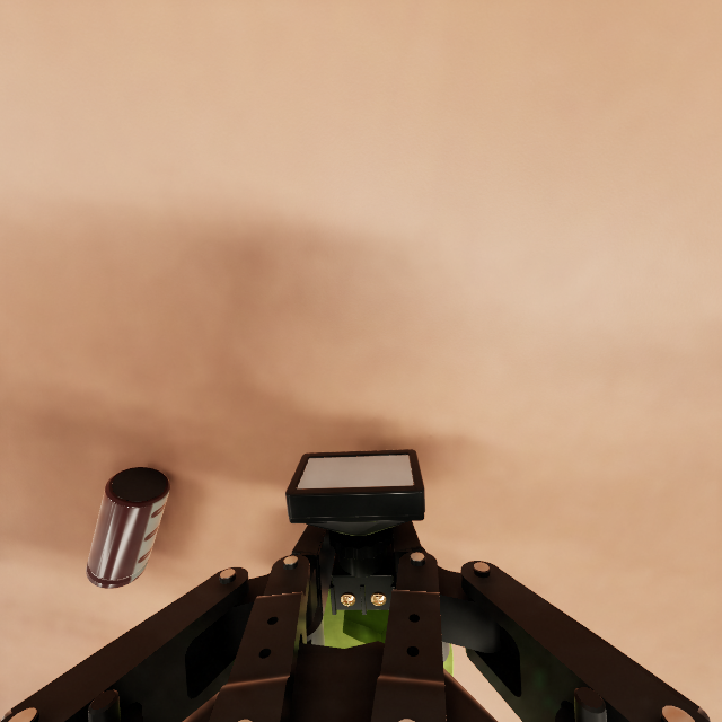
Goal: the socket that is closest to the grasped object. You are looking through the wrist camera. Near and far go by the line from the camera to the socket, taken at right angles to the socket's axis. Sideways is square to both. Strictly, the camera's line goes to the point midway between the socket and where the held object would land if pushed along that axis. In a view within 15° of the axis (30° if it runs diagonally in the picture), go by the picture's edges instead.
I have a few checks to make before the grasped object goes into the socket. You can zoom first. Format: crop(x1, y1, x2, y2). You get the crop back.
crop(230, 442, 510, 722)
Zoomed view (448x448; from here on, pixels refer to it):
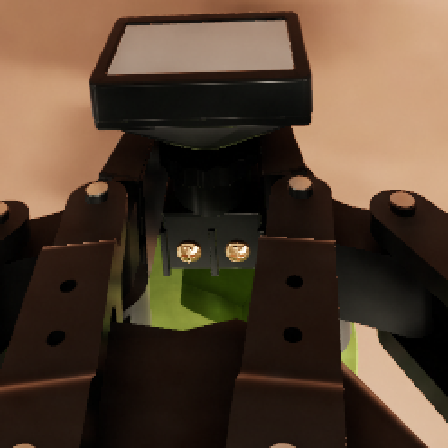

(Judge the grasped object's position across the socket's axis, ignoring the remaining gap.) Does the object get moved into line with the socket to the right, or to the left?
right

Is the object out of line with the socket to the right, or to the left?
left

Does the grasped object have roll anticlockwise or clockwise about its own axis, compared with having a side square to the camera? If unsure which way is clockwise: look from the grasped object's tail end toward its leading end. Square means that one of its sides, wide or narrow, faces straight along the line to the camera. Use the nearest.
clockwise

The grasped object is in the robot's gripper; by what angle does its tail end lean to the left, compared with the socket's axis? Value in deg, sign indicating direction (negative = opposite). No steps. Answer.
+26

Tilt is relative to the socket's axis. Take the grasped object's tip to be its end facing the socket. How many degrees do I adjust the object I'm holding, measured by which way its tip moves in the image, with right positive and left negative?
-26°

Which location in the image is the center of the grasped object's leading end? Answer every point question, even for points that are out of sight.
(216, 238)

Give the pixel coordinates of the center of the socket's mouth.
(231, 276)

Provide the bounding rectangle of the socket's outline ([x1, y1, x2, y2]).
[179, 215, 282, 346]

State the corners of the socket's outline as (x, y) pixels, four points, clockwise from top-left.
(188, 215), (275, 249), (282, 346), (179, 308)

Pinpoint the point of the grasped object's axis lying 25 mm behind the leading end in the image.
(210, 159)

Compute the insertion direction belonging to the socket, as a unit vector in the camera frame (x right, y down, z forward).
[-0.39, 0.88, 0.27]

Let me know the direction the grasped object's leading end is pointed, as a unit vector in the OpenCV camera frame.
[0.06, 0.98, 0.21]

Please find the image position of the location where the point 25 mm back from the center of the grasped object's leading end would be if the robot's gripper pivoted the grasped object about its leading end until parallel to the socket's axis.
(254, 171)

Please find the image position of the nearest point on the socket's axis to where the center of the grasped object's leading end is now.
(245, 252)

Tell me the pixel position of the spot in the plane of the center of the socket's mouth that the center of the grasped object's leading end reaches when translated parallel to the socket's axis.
(203, 261)

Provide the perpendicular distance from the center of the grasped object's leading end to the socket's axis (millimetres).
8.8
